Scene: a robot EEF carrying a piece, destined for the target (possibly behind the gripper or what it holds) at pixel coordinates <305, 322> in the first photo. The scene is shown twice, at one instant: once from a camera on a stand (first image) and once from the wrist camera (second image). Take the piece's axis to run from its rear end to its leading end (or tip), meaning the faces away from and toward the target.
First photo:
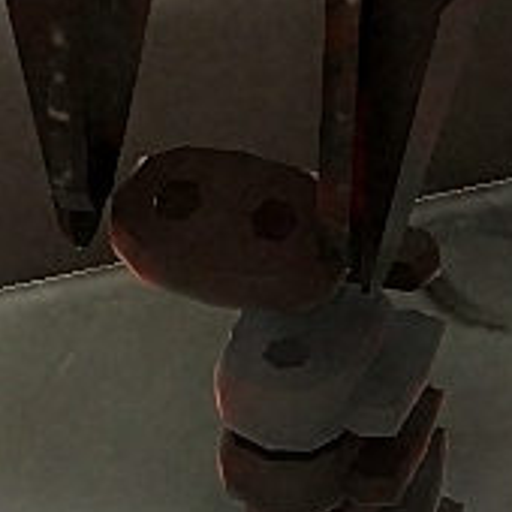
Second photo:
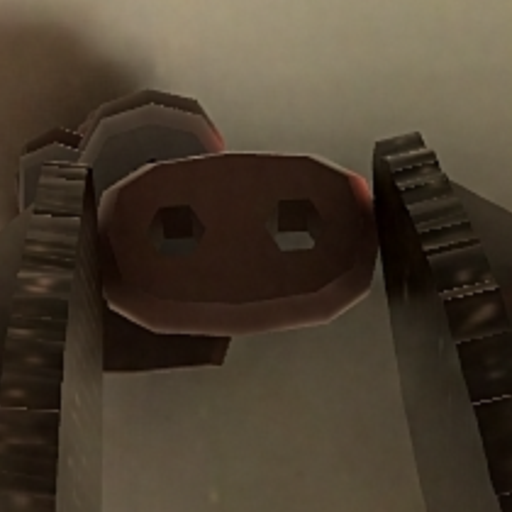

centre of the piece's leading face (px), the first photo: (240, 248)
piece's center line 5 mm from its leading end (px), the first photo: (230, 222)
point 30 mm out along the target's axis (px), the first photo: (293, 46)
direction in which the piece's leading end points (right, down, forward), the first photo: [0.13, 0.45, 0.88]
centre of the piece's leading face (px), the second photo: (236, 259)
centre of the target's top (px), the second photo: (156, 241)
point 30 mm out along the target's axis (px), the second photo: (145, 275)
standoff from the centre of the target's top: 6.0 mm
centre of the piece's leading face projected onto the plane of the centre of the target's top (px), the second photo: (235, 252)
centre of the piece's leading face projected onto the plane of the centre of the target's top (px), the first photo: (243, 299)
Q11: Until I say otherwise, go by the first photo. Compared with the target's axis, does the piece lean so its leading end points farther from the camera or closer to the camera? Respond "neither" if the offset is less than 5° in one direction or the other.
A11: farther
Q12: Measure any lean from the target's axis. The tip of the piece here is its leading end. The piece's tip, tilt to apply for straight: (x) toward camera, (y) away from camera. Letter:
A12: x
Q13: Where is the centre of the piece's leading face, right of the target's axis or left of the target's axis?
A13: left
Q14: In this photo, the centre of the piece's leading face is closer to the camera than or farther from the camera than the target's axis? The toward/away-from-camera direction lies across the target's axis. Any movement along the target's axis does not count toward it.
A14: farther
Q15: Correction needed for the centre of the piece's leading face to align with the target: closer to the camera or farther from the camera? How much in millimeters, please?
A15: 3.6 mm closer
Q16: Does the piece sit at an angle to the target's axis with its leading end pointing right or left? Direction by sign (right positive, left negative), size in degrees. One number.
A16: 8
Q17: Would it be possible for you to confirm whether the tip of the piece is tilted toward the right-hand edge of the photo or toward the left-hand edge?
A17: It is tilted toward the right-hand edge.
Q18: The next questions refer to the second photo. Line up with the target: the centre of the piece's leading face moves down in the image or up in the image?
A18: up
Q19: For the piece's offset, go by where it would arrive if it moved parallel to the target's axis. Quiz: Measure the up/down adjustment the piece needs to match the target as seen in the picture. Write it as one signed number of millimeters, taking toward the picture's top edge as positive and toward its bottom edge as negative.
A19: +0.9 mm
